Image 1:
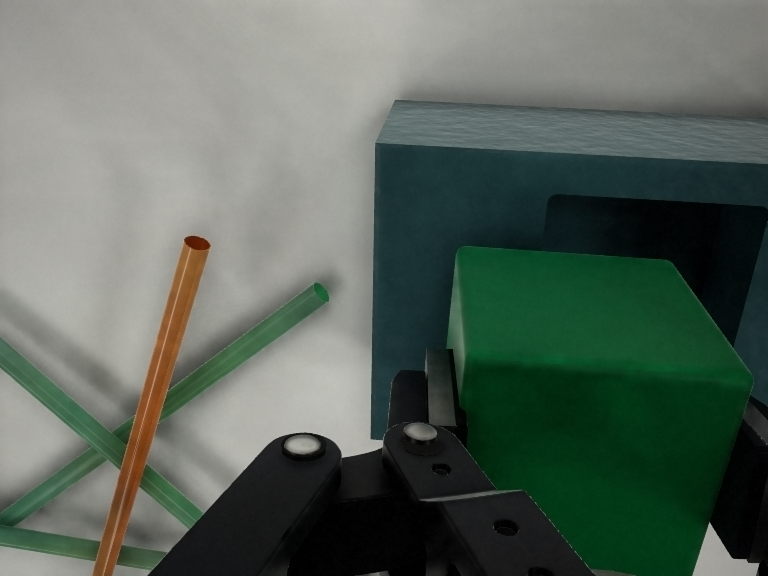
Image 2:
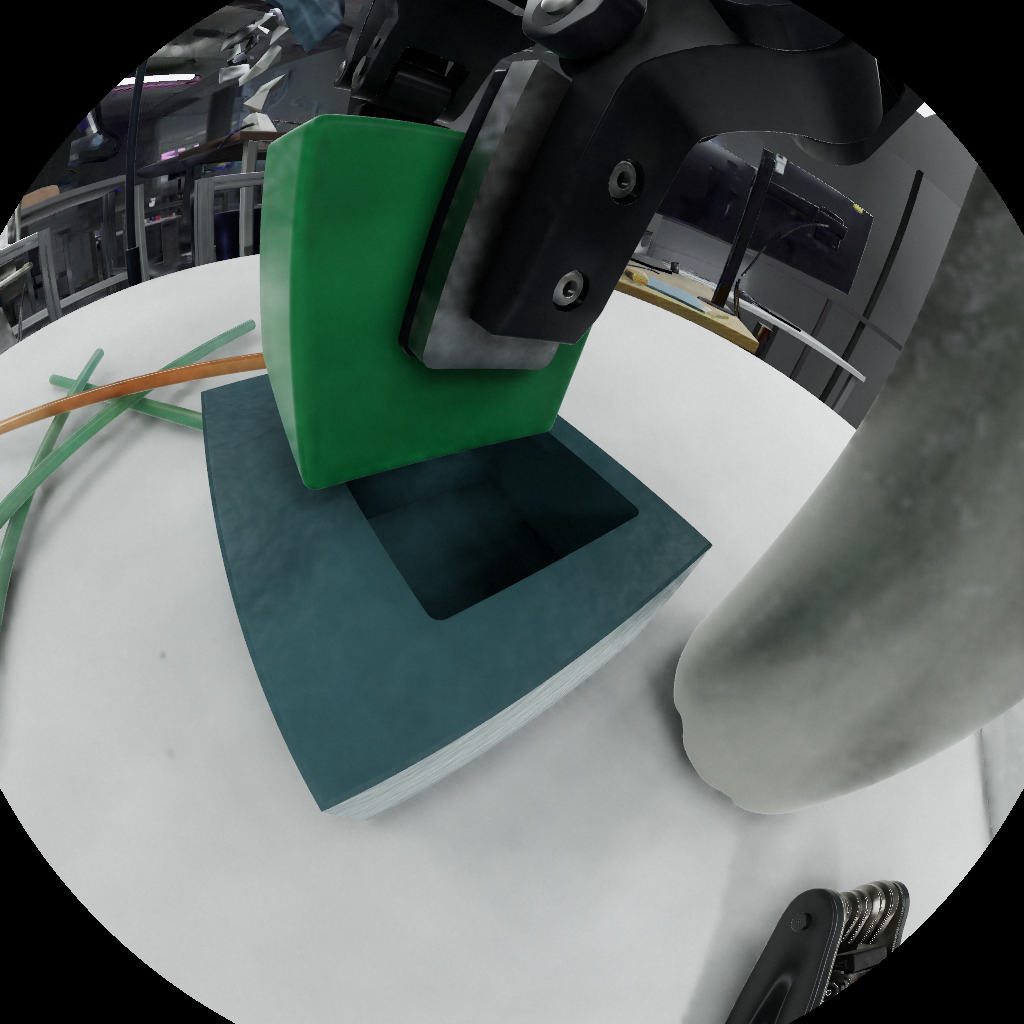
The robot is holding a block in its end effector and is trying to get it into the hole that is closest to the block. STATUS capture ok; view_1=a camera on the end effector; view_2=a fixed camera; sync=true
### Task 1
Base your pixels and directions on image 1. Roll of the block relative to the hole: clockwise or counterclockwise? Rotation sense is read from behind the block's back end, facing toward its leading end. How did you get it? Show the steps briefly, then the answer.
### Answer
Across its leading end, its midline runs from (447, 337) to (649, 352)
Matched to the hole, that would run from (447, 340) to (650, 349)
So it's rolled about 2° clockwise
Answer: clockwise
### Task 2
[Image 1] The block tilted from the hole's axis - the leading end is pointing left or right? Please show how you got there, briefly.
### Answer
Leading end at (548, 344)
50 mm back along its center line: (587, 482)
If it were straight, that would be at (568, 484)
The difference has a component of 18.3 px right
At about 5.55 px/mm, that's 18.3 / 5.55 = 3.3 mm
Its back end leans asin(3.3 / 50) = 4° that way, so its leading end points left
Answer: left
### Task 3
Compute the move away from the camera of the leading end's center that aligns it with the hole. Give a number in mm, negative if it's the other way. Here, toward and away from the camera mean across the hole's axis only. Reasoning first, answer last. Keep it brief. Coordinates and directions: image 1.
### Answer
Image 1: leading end at (548, 344), hole at (639, 297)
Image 2: leading end at (393, 388), hole at (479, 473)
Let g be the gap along the axis, d the offset away from image 1's camera, and s the offset to the right in image 1
s ≈ -23.7 mm
In image 1 it looks 3.4 mm out along the axis: 0.49 g + 0.87 d + 0.11 s = 3.4
In image 2 it looks 14.4 mm out along the axis: 0.78 g - 0.55 d - 0.29 s = 14.4
Solving: g = 10.4 mm, d = 1.1 mm
Answer: -1.1
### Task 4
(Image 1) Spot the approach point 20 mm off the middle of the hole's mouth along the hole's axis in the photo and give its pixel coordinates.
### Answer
(655, 338)
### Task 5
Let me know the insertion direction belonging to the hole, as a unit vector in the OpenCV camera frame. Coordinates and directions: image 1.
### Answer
[0.12, -0.45, 0.89]
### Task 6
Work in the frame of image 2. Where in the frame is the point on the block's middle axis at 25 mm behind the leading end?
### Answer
(409, 274)
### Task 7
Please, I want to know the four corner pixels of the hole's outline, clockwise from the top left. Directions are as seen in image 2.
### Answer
(320, 438), (504, 396), (642, 512), (434, 624)
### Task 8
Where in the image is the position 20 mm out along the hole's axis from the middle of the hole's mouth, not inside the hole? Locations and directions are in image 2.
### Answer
(497, 386)
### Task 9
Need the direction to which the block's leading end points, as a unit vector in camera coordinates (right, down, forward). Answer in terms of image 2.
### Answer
[-0.25, 0.67, 0.70]
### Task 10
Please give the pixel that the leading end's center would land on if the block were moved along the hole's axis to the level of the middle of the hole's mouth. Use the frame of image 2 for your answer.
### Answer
(392, 428)
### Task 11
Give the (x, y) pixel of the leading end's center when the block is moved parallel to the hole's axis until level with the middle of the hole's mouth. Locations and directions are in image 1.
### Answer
(545, 323)
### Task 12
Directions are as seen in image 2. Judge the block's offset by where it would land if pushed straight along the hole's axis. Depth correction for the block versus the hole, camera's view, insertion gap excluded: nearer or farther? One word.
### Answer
nearer
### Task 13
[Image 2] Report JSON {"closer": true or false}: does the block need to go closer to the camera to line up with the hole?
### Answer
{"closer": true}
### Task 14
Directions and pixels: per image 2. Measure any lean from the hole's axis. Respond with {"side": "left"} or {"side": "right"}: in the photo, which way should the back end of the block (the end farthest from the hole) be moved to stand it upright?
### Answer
{"side": "left"}
